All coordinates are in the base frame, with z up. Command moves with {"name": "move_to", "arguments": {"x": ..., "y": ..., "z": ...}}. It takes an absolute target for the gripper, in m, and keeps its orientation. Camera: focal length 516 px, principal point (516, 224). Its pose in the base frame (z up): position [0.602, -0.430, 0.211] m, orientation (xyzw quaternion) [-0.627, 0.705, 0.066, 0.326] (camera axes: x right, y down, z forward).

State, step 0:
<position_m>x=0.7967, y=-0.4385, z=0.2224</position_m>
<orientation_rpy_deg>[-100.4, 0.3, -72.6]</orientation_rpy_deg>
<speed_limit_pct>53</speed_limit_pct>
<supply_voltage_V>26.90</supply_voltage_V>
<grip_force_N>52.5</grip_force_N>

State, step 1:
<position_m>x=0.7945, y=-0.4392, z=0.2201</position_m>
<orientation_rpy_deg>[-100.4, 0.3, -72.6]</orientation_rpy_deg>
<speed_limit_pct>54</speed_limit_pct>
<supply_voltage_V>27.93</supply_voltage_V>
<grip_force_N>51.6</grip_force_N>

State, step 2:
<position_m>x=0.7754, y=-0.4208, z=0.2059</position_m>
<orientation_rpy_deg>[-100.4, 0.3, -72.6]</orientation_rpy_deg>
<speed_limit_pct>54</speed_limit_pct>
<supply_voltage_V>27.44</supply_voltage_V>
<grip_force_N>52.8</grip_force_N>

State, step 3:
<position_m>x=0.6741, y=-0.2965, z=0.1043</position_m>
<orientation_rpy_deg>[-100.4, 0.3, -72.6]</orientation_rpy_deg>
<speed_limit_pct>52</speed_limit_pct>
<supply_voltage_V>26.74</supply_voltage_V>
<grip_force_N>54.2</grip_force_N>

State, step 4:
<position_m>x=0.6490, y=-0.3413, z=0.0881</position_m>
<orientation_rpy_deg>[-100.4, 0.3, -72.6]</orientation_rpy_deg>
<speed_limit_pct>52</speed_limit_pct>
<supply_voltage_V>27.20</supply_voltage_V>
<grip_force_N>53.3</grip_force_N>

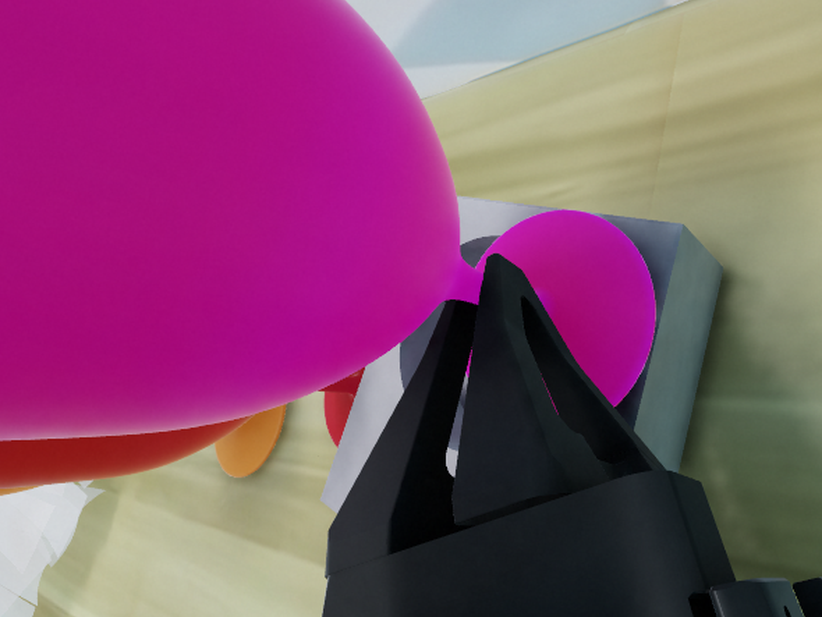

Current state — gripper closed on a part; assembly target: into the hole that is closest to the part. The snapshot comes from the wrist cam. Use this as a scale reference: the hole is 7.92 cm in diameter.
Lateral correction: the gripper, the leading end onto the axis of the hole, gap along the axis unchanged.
{"name": "move_to", "arguments": {"x": 0.6445, "y": -0.3100, "z": 0.0881}}
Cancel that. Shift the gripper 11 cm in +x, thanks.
{"name": "move_to", "arguments": {"x": 0.7590, "y": -0.3413, "z": 0.0881}}
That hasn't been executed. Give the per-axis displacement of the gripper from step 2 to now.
x=-0.1264, y=0.0795, z=-0.1178
